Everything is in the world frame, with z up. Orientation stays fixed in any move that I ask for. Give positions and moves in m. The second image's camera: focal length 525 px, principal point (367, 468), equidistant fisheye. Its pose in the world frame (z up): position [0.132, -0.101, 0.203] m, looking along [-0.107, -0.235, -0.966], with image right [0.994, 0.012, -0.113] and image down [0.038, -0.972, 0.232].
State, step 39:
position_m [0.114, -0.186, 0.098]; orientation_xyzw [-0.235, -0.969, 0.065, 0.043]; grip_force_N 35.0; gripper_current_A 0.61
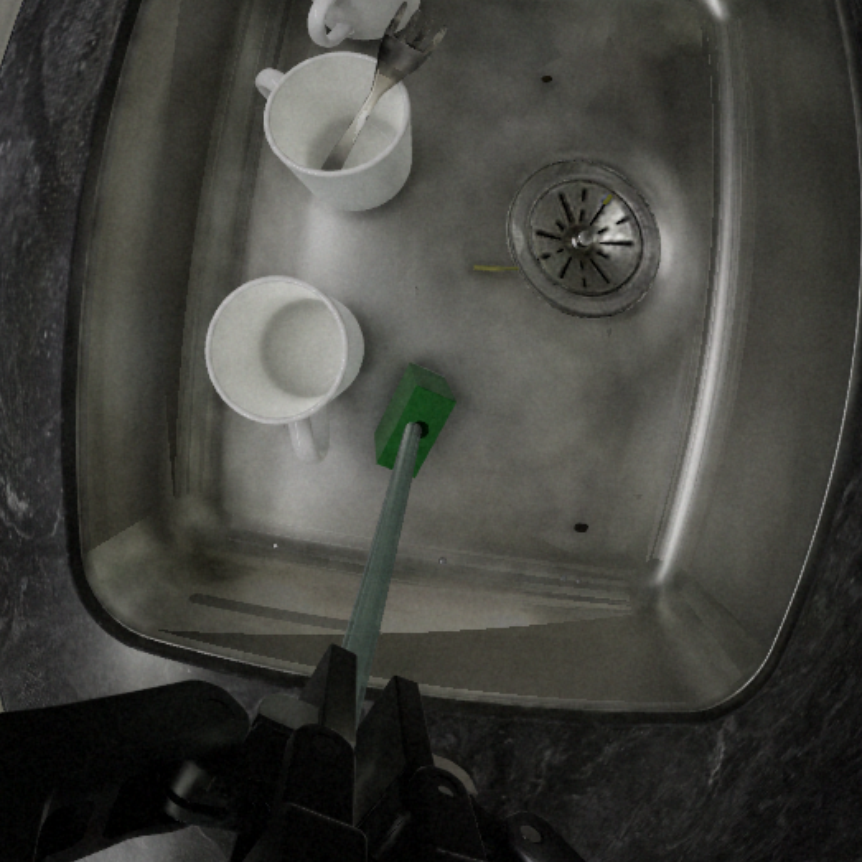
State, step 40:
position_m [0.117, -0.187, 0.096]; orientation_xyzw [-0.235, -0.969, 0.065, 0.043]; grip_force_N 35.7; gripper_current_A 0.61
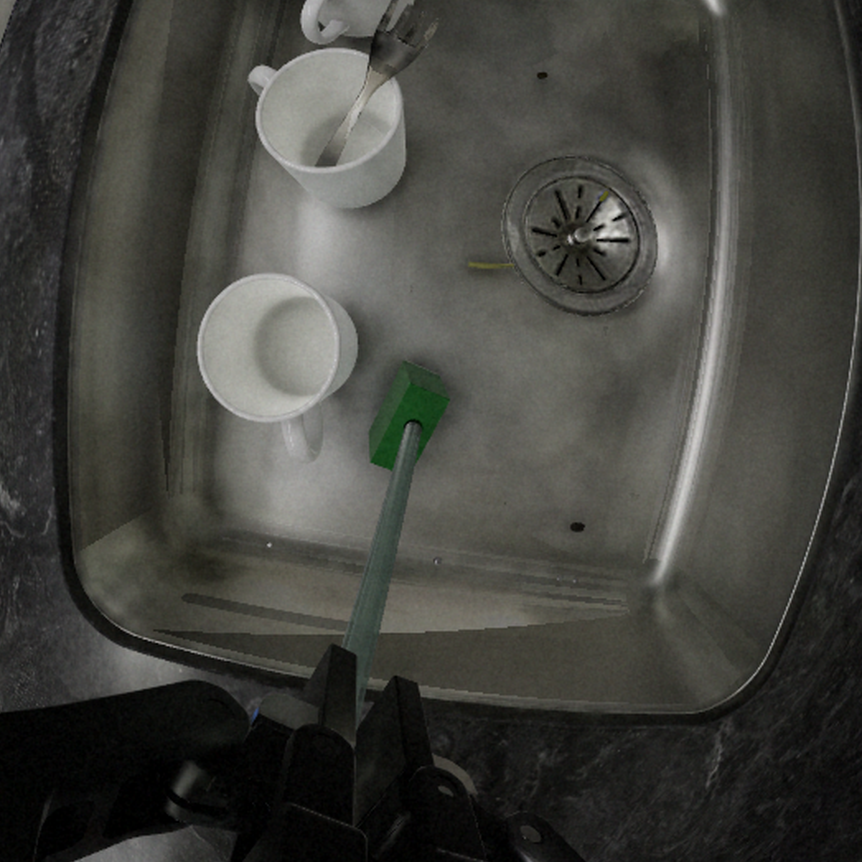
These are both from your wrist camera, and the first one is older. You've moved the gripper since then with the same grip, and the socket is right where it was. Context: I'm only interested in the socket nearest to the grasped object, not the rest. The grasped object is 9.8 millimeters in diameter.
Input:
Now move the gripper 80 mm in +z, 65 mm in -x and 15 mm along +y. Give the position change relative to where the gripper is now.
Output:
[-0.065, 0.015, 0.080]
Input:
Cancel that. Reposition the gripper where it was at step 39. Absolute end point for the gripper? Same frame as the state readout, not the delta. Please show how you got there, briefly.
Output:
Now at [0.117, -0.187, 0.096]
Move by [-0.003, 0.001, 0.002]
x: 0.117 - 0.003 = 0.114
y: -0.187 + 0.001 = -0.186
z: 0.096 + 0.002 = 0.098
So: [0.114, -0.186, 0.098]
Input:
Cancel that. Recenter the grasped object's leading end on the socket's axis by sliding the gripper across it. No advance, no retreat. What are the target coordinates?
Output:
[0.117, -0.187, 0.096]
